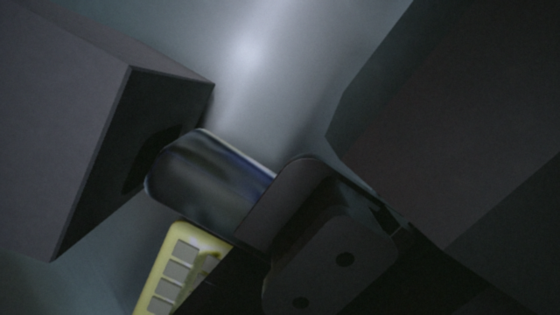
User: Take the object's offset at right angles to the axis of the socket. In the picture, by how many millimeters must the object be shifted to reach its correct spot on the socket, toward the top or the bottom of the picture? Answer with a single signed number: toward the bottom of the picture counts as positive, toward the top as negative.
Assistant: +4 mm

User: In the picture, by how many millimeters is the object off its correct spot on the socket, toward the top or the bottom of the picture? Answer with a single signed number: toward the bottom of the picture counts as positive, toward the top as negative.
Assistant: -4 mm

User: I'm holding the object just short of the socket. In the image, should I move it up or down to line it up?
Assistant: down

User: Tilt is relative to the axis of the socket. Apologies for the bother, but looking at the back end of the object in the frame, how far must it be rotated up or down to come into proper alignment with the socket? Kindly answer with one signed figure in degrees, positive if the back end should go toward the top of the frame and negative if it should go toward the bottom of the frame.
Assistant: +5°

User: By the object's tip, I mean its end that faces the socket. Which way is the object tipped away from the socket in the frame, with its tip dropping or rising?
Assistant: rising

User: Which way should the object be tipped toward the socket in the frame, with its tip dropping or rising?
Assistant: dropping

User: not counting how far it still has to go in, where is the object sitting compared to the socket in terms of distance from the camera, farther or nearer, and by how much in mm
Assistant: farther, 3 mm

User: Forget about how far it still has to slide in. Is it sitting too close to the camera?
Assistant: No
